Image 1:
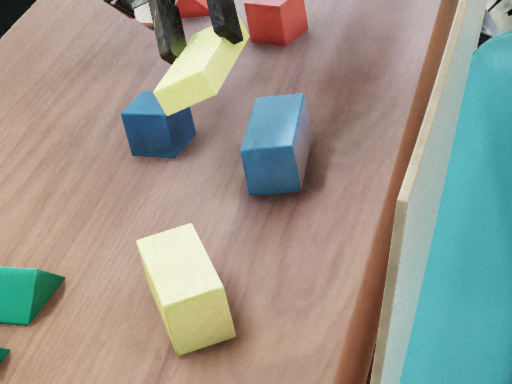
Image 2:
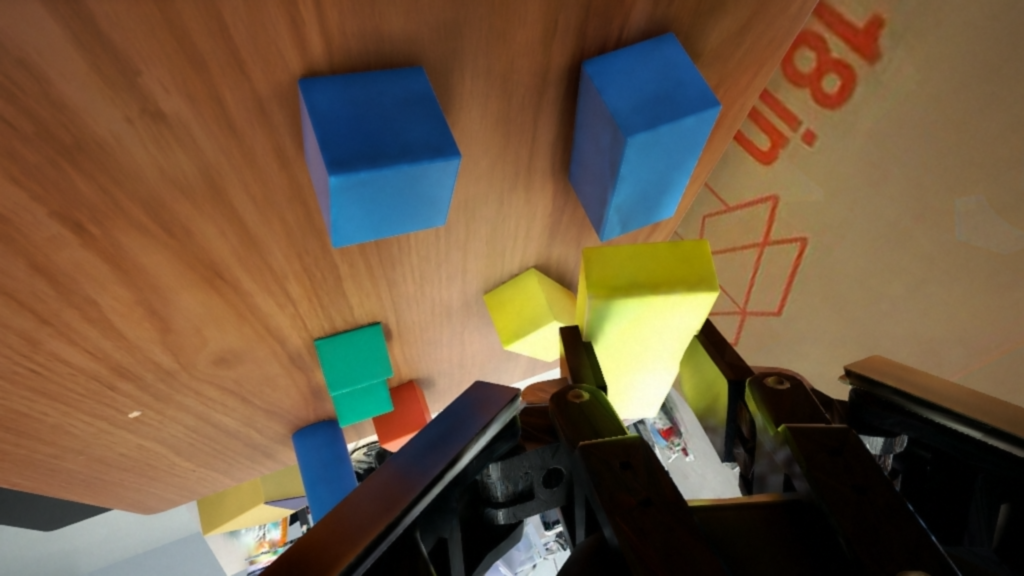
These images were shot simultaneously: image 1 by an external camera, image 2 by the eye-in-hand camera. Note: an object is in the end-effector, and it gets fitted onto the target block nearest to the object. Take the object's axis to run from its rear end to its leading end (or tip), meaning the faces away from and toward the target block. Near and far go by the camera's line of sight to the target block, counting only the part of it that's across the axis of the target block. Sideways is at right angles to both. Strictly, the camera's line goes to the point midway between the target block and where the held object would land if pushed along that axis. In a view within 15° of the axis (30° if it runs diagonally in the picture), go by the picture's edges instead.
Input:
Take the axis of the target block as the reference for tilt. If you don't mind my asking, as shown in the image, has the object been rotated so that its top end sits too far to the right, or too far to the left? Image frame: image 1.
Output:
Its top end sits 16° too far to the left.
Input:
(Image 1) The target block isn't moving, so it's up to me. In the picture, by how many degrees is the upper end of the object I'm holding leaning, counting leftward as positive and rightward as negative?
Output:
16°
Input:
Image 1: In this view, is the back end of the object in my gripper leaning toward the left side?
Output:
Yes
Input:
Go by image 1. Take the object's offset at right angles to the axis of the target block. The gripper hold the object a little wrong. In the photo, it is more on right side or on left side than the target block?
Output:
Left side
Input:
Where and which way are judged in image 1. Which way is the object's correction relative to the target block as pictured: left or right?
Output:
Right
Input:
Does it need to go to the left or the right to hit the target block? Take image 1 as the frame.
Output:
right
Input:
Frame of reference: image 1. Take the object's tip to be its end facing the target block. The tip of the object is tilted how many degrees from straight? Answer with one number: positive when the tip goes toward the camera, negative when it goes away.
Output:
+11°
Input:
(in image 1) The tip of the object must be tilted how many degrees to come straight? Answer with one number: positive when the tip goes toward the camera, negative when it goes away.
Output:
-11°
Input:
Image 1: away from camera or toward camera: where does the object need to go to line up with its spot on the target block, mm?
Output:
away from camera, 2.9 mm
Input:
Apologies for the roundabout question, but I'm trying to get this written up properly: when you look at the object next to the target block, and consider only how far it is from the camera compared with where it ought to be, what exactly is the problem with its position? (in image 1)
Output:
It's too close to the camera
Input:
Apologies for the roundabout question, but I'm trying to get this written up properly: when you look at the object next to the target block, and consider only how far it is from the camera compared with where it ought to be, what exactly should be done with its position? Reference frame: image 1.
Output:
Move it farther from the camera
